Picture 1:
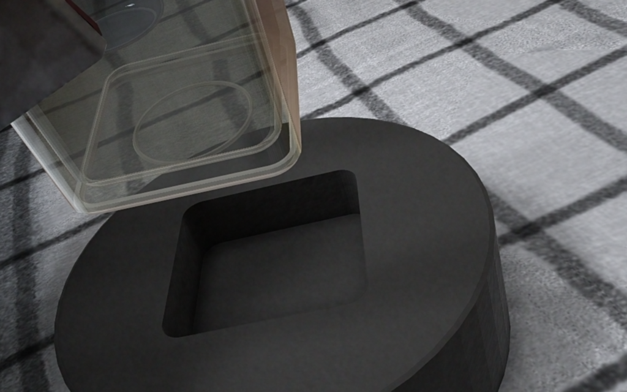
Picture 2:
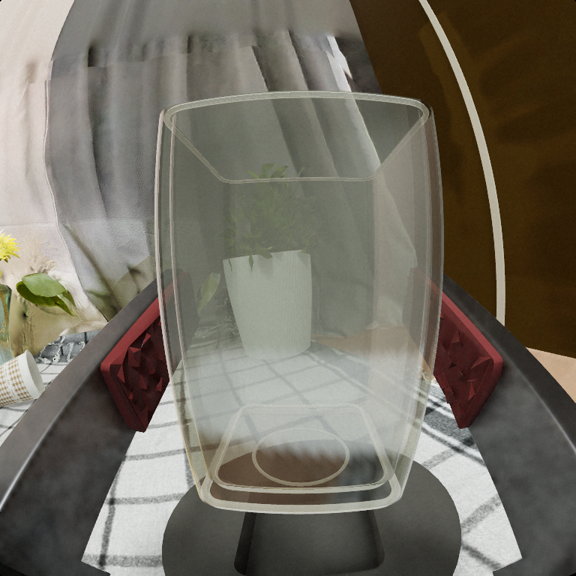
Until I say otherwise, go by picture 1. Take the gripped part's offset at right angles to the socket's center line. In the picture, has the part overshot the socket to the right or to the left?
It has overshot to the left.
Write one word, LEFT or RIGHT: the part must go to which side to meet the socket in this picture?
RIGHT
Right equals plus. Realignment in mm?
4 mm
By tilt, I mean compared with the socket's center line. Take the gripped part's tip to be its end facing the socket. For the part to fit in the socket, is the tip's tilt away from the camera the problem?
Yes
